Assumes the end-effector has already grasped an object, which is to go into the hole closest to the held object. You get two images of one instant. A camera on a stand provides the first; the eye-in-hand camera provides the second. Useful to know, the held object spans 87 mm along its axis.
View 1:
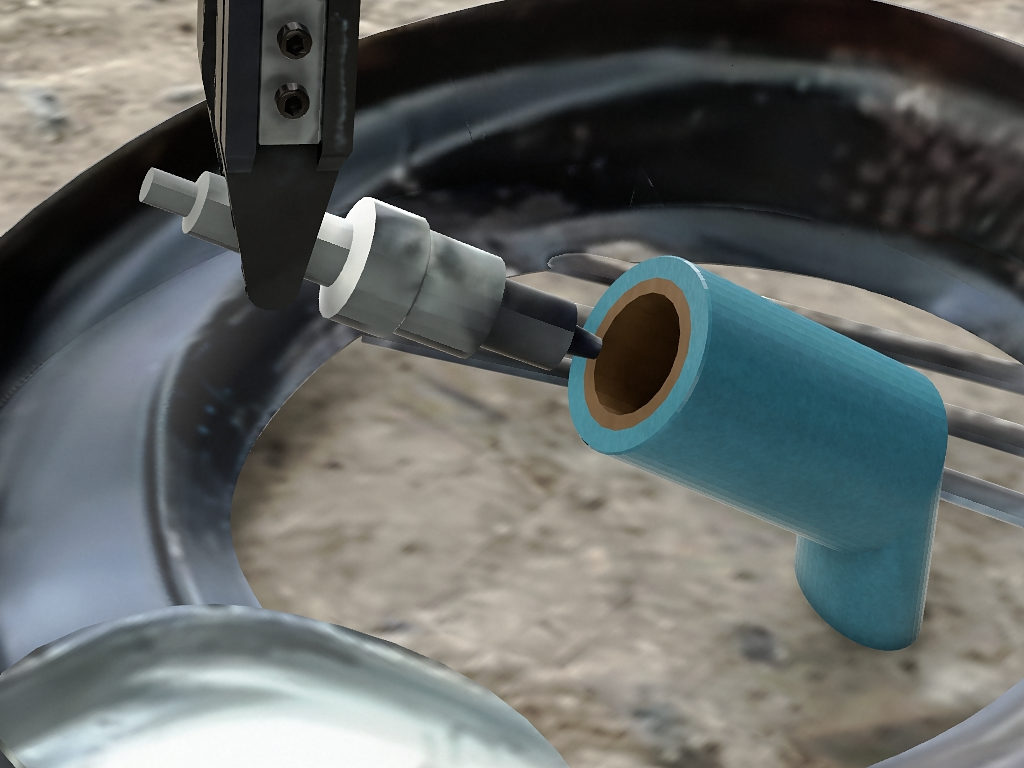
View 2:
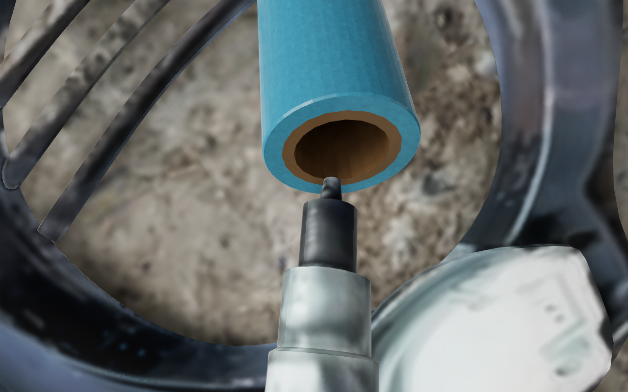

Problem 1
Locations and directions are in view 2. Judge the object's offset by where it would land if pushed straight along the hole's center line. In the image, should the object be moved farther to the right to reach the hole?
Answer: Yes
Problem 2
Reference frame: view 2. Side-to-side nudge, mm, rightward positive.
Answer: 3 mm
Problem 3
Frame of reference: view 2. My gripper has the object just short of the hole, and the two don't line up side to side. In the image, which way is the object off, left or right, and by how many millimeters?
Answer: Left, 3 mm
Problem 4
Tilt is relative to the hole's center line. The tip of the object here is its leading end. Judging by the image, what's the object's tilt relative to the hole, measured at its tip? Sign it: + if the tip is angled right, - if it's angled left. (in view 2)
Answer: 9°
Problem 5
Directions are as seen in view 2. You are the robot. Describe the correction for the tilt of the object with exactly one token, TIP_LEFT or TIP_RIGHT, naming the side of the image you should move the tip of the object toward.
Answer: TIP_LEFT
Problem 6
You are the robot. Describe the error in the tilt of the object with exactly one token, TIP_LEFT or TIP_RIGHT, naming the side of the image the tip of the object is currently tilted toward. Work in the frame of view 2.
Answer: TIP_RIGHT
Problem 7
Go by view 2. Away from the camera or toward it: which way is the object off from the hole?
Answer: away
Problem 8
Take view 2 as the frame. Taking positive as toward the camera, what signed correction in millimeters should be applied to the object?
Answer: +3 mm
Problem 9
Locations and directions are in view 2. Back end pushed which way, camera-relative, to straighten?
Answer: Toward the camera.
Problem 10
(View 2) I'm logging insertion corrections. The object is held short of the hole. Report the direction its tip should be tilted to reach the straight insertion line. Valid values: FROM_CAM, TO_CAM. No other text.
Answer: FROM_CAM
